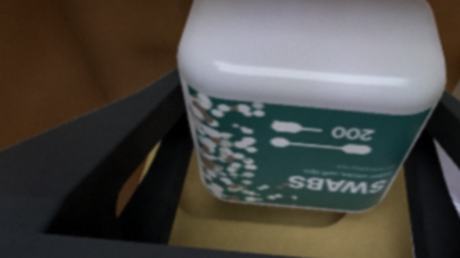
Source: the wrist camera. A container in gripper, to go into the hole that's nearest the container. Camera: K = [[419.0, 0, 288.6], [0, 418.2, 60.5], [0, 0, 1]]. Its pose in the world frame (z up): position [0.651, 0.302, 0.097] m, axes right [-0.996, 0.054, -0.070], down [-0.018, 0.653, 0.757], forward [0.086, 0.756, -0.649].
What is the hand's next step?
Swing the container's back end 3.4 degrees left, pivoting on its leading end. Shift the container 11 mm left. Then slide it straight in.
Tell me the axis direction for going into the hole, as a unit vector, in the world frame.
[0.06, 1.00, 0.00]
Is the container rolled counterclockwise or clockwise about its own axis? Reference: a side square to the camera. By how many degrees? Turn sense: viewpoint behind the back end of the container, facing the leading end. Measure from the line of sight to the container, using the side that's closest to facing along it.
4.8 degrees counterclockwise
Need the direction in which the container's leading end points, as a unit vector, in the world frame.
[0.12, 0.99, 0.02]
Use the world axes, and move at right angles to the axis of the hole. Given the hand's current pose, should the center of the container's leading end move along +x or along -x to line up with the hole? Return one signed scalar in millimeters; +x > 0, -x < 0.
11
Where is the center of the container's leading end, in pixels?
(295, 150)
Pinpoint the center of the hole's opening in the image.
(264, 166)
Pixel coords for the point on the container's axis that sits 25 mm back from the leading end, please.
(301, 109)
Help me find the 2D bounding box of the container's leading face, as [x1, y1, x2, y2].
[200, 99, 386, 211]
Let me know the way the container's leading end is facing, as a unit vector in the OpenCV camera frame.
[-0.07, 0.66, 0.75]
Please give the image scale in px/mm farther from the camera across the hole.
2.5
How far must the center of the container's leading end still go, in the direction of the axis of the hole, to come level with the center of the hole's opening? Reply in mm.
11 mm
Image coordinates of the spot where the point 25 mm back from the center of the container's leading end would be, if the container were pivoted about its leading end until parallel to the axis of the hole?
(296, 110)
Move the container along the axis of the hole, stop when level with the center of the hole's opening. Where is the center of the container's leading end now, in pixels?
(294, 165)
